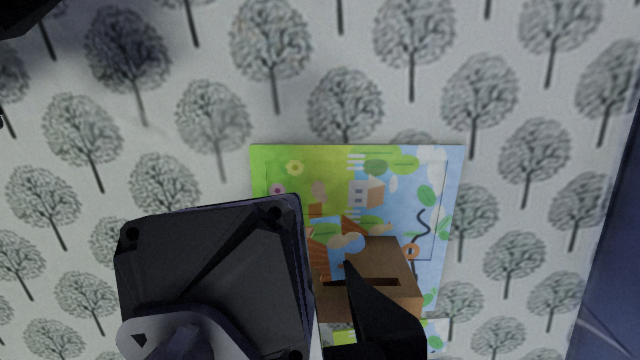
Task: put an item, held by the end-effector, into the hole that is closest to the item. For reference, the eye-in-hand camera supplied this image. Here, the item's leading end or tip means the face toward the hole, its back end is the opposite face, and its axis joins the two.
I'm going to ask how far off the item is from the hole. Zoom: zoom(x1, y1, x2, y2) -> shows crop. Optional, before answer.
zoom(100, 80, 380, 360)
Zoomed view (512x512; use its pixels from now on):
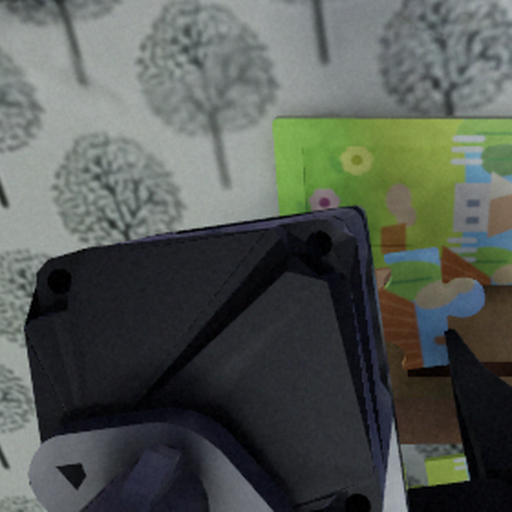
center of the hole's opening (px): x=478, y=369
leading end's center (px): x=386, y=370
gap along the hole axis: 6.3 mm
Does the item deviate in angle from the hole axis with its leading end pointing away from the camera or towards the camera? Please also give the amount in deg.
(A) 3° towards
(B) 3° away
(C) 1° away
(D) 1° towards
B
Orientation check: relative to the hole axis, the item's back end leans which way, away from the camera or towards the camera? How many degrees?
towards, 3°
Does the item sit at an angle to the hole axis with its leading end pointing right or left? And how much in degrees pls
right, 8°
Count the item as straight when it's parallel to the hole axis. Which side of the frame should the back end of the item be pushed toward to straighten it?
Right
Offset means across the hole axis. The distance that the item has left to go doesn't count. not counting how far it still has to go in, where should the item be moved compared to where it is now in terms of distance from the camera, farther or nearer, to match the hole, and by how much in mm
farther, 11.8 mm
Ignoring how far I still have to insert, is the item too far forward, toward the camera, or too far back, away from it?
It's too far forward.
